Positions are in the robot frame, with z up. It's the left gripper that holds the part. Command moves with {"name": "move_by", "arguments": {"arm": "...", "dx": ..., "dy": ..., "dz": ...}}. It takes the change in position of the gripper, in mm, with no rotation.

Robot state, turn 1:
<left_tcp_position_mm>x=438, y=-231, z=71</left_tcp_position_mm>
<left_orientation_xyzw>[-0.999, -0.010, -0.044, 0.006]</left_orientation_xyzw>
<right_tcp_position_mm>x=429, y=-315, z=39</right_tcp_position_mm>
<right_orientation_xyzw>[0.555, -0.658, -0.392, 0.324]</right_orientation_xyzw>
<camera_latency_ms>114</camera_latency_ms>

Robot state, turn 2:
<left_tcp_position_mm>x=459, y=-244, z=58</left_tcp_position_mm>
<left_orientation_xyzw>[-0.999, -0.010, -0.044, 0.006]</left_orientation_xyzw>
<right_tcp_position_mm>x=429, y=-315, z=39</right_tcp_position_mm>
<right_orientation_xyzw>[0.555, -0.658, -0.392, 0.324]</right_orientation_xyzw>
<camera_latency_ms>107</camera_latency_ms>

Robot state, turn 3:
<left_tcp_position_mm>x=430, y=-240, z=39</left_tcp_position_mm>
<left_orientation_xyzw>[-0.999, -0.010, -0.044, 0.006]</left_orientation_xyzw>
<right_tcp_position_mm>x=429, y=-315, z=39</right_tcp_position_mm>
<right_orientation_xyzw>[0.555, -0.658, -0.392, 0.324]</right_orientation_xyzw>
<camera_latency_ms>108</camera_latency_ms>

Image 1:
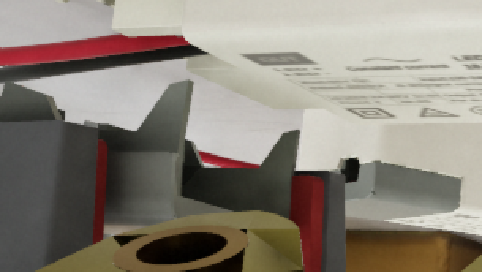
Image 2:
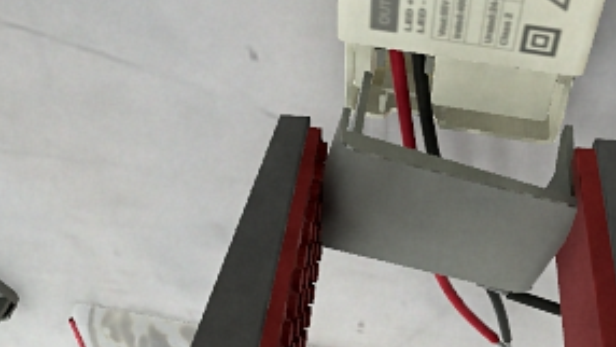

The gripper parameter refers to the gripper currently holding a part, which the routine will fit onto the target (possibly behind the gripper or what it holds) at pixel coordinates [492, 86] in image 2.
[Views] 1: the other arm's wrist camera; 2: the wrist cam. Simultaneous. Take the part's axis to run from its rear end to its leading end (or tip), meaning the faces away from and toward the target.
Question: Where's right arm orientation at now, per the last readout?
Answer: [0.555, -0.658, -0.392, 0.324]
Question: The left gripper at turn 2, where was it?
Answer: x=459, y=-244, z=58
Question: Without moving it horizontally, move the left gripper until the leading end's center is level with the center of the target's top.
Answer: {"name": "move_by", "arguments": {"arm": "left", "dx": 0, "dy": 0, "dz": -4}}
